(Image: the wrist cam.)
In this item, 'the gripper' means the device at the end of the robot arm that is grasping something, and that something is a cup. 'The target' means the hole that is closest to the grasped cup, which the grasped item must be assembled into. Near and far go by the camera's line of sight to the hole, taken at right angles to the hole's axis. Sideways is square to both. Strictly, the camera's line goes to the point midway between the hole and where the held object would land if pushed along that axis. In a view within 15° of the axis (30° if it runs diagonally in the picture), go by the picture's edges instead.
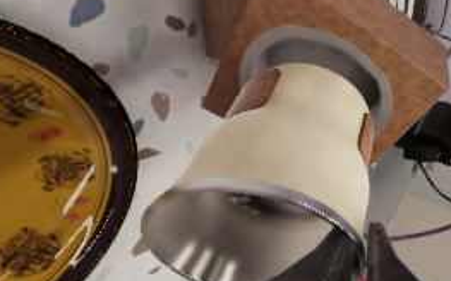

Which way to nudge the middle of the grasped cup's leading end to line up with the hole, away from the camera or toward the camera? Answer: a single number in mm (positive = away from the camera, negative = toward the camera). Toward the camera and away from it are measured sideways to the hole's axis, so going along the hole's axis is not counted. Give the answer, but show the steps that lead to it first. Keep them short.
Leading end at (310, 115), hole at (317, 97)
Gap along the axis ≈ 11.7 mm
Pushed straight in, it lands at (315, 103)
Its miss has a component of 5.8 px away from the camera
Scale that way ≈ 1.43 px/mm
Offset = 5.8 / 1.43 = 4.1 mm
Answer: -4.1

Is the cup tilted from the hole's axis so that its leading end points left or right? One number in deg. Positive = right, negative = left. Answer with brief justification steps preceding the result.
Leading end at (310, 115)
50 mm back along its center line: (284, 187)
If it were straight, that would be at (282, 186)
The difference has a component of 2.2 px right
At about 2.42 px/mm, that's 2.2 / 2.42 = 0.9 mm
Its back end leans asin(0.9 / 50) = 1° that way, so its leading end points left
Answer: -1

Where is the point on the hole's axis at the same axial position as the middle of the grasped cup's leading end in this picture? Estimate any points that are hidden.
(311, 110)

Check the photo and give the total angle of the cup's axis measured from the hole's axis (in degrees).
1
